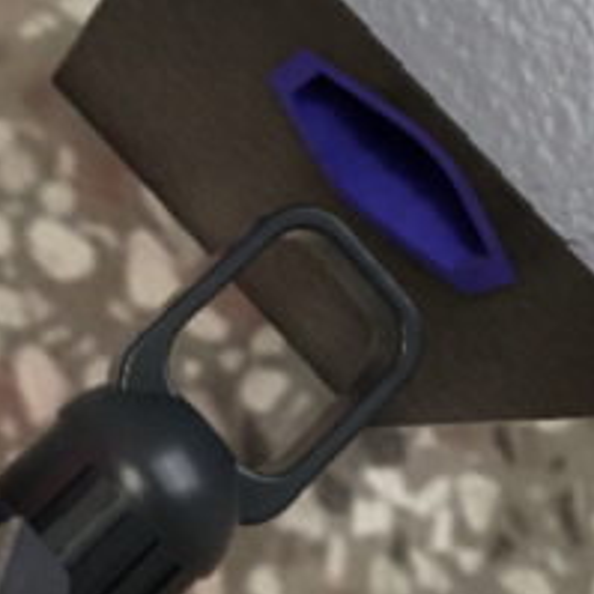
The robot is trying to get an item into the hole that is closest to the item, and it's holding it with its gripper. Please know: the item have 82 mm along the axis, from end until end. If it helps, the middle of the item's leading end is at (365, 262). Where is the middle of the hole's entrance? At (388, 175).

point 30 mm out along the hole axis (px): (231, 336)
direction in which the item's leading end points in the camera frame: [0.72, -0.62, 0.30]
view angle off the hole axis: 64°
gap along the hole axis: 6.6 mm
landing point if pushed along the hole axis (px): (395, 230)
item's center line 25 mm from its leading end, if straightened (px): (239, 394)

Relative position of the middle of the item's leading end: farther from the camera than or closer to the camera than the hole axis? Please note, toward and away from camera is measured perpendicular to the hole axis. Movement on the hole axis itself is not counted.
farther

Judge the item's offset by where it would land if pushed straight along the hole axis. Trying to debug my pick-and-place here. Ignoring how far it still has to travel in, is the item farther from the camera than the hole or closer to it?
Farther

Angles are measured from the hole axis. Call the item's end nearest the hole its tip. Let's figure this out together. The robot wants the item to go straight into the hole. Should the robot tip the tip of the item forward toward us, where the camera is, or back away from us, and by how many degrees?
Back away from us, 4 degrees.

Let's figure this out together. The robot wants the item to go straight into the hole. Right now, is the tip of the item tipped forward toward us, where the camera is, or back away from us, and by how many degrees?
Forward toward us, 4 degrees.

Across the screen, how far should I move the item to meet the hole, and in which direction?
5.7 mm to the left

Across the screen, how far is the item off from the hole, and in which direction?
5.7 mm to the right

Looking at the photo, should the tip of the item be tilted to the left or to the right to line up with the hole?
To the left.

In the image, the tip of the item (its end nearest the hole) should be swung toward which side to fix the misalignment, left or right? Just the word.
left
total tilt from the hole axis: 4°
